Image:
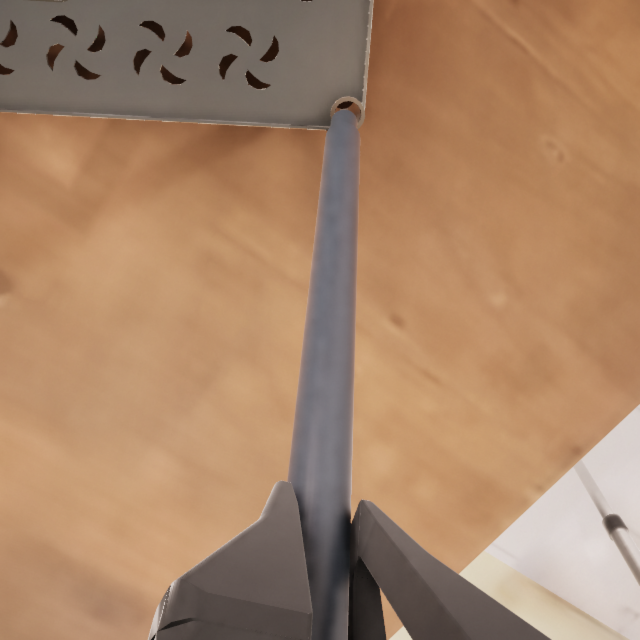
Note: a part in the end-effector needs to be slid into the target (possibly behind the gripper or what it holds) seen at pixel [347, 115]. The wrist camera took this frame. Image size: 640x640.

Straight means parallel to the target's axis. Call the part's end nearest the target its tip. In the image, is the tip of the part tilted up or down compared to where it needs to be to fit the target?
up
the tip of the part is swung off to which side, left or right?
right
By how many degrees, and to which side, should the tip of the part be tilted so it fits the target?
4° to the left
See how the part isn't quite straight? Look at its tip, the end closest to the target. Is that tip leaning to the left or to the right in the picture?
Right
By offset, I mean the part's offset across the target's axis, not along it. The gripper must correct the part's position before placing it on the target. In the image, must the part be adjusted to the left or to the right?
To the right
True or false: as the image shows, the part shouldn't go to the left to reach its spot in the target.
True
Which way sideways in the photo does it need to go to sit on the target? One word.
right
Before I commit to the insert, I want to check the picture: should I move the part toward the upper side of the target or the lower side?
Move it toward the upper side in the picture.
